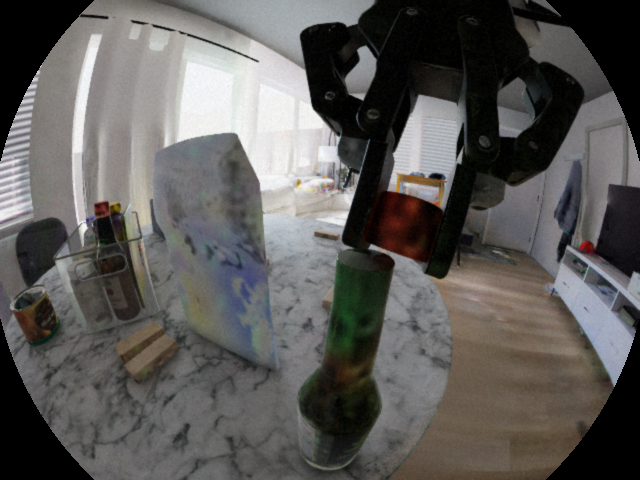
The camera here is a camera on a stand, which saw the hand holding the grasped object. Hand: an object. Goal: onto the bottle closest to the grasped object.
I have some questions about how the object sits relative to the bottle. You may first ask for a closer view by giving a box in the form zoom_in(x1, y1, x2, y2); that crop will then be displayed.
zoom_in(280, 170, 490, 380)
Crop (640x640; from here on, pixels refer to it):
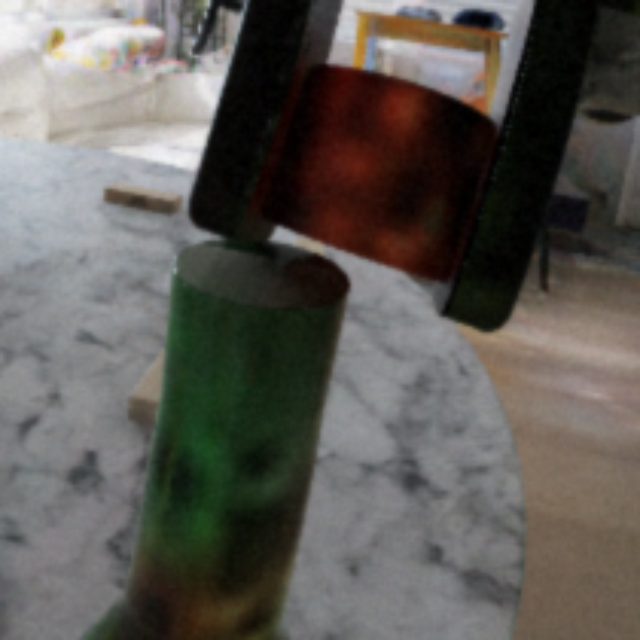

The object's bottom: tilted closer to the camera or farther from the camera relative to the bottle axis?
Closer

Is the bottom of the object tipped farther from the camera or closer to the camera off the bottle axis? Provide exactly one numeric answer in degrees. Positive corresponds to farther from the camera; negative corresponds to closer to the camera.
-15

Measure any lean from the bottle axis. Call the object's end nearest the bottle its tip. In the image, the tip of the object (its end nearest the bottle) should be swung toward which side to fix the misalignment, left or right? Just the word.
right

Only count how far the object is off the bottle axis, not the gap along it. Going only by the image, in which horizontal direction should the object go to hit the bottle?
Leftward

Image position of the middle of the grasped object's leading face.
(358, 248)

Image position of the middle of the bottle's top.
(261, 269)

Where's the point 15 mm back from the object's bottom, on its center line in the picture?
(397, 125)

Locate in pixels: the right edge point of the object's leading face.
(455, 281)

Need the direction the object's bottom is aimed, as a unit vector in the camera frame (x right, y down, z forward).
[-0.29, 0.95, 0.13]

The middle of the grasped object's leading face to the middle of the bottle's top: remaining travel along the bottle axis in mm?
3.9 mm

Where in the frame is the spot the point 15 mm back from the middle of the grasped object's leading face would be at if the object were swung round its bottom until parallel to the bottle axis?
(377, 121)

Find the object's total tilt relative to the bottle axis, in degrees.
18°
